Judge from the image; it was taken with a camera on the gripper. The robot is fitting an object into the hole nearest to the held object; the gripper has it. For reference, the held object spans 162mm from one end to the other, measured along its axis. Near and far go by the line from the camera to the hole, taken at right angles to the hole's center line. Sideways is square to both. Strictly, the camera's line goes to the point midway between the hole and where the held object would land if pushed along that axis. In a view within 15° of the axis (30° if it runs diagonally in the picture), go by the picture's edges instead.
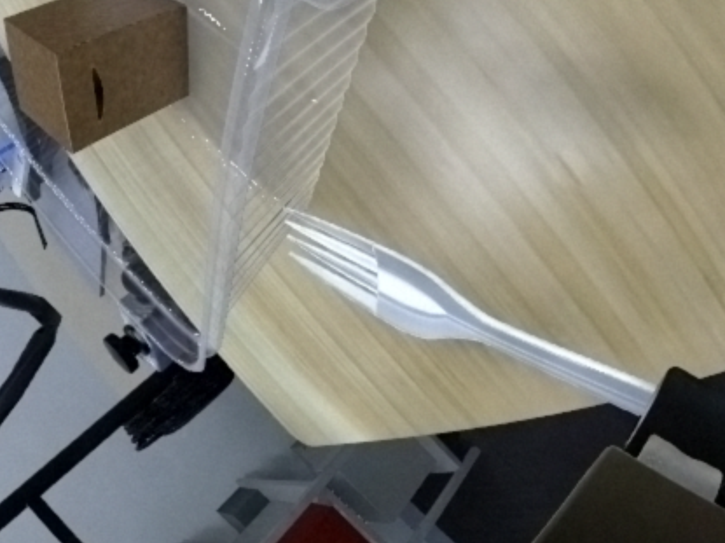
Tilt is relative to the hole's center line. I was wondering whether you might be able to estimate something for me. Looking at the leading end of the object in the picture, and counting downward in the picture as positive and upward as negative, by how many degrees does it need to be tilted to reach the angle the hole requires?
-3°

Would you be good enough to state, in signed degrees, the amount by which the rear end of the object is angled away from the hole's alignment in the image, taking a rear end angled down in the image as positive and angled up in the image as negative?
-3°

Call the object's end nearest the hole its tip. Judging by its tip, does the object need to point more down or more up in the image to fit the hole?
up

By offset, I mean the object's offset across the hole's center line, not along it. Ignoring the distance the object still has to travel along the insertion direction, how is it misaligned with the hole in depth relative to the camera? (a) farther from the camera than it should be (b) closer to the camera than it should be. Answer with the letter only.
b

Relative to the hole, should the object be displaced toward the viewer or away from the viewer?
Away from the viewer

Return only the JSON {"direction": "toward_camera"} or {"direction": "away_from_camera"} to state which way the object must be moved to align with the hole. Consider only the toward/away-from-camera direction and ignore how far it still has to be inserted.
{"direction": "away_from_camera"}

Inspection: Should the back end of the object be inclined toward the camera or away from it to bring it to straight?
The back end should be inclined 11° away from the camera.
